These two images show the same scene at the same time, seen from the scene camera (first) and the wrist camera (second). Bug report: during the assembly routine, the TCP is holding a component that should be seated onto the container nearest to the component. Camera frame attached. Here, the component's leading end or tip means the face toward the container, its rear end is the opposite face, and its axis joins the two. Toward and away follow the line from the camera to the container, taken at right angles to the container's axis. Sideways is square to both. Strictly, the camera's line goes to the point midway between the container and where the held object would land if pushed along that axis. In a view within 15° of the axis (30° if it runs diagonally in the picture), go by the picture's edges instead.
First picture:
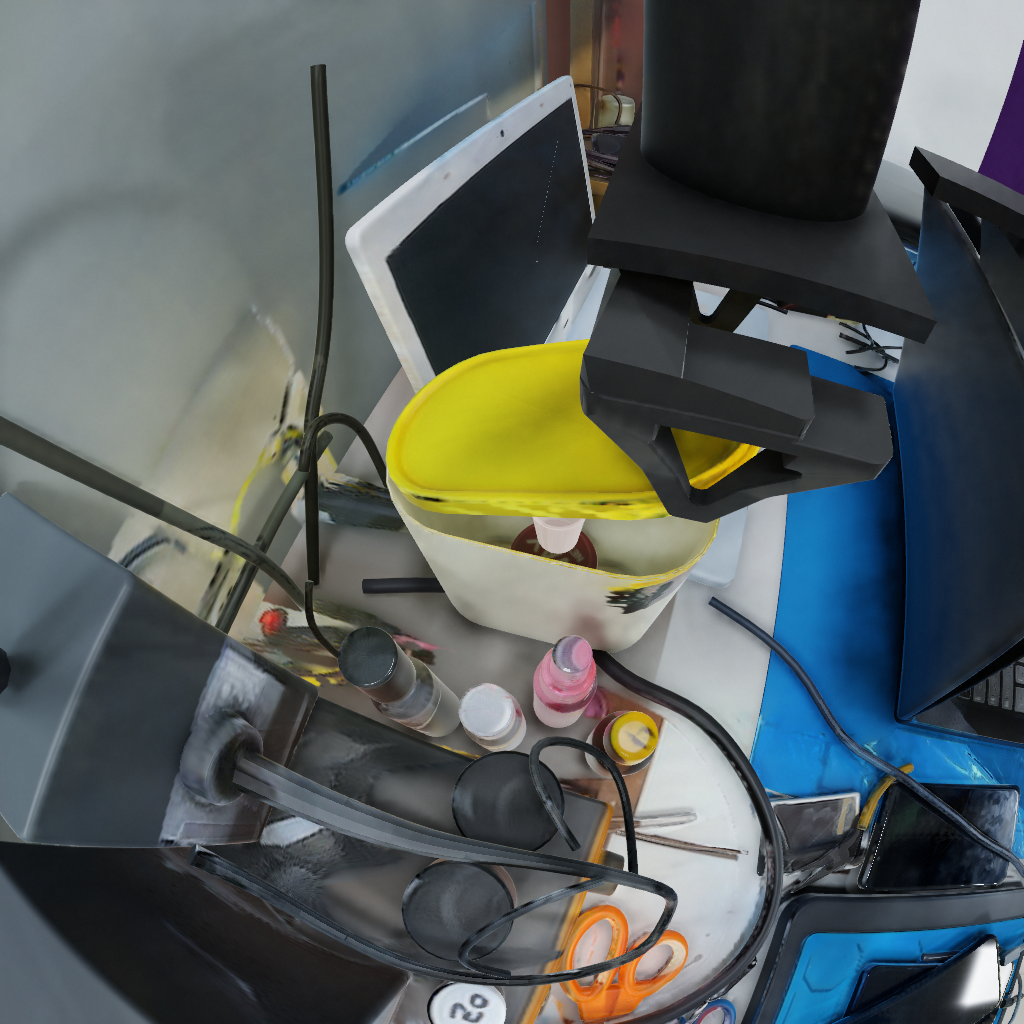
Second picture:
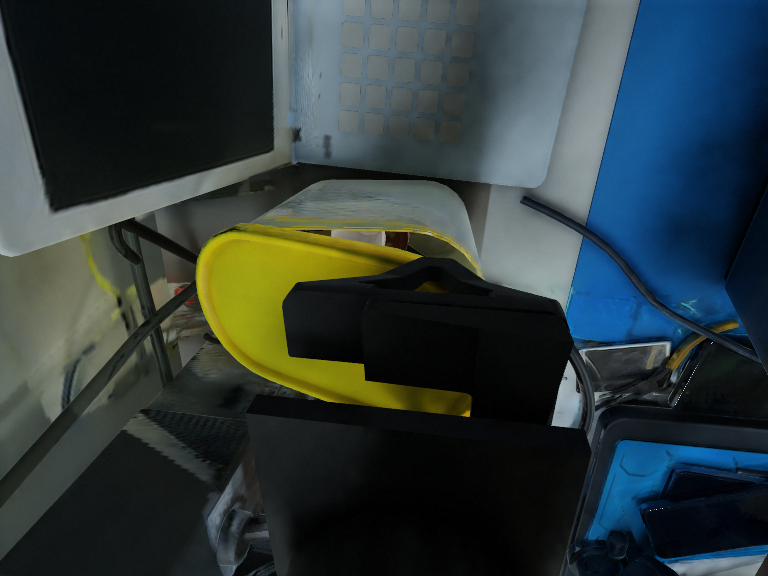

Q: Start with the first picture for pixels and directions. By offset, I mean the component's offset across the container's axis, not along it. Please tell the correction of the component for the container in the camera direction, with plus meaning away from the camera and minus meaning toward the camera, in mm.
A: -3.8 mm
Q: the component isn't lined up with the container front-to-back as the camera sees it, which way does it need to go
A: forward, toward the camera
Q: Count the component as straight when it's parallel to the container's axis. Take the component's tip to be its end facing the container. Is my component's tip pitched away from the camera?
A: No.
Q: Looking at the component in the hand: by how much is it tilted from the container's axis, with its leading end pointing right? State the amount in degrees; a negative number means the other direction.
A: 20
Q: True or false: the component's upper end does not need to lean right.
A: false
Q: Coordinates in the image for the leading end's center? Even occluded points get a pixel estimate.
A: (558, 427)
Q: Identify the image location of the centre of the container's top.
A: (551, 478)
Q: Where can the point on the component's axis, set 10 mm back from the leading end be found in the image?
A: (549, 411)
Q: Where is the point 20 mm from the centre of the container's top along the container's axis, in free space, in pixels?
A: (551, 452)
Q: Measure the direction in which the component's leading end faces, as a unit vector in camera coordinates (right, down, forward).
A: [0.39, 0.53, 0.75]
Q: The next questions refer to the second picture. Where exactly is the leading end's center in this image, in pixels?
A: (329, 319)
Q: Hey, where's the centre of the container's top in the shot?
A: (341, 297)
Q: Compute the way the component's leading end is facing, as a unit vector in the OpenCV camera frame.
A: [0.47, -0.40, 0.79]
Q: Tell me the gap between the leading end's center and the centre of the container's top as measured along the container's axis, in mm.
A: 32.4
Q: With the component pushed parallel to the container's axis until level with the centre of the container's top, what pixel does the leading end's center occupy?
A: (344, 291)
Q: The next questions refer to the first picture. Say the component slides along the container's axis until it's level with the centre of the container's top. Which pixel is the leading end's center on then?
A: (556, 471)
